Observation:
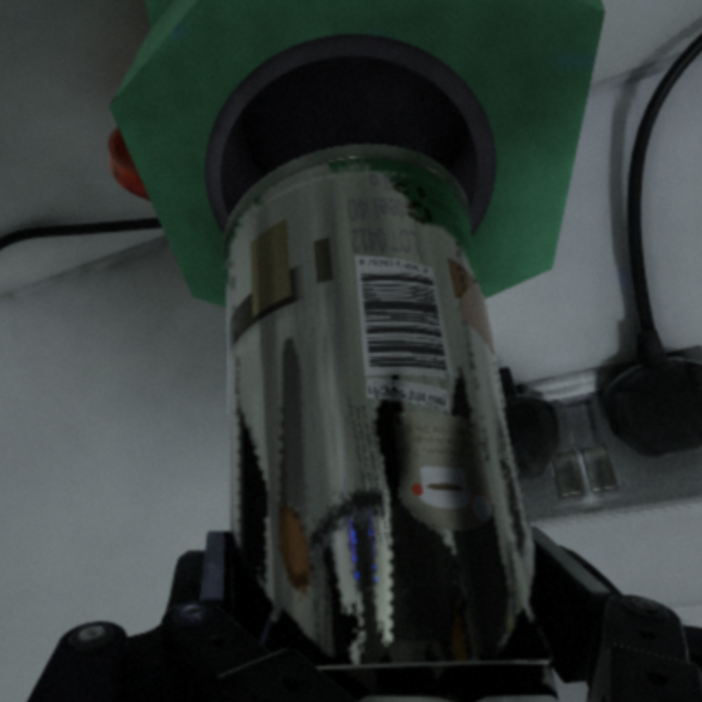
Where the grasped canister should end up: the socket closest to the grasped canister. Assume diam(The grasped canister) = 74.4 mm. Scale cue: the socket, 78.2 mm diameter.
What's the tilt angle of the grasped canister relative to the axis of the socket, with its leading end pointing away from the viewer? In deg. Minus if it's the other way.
-10
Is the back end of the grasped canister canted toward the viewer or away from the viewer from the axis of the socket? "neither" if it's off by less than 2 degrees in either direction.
Away
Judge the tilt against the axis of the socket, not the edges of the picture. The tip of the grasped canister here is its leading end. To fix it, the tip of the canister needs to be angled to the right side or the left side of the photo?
It needs to be angled to the right side.
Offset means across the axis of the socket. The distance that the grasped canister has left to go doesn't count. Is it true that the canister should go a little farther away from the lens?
No
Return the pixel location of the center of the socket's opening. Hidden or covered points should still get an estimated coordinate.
(343, 193)
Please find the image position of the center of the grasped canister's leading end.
(342, 245)
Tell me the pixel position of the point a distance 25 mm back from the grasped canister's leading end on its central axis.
(349, 313)
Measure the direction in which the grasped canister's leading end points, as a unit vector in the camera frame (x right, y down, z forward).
[-0.03, -0.93, 0.36]
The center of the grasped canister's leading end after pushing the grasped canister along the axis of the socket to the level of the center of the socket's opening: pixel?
(346, 215)
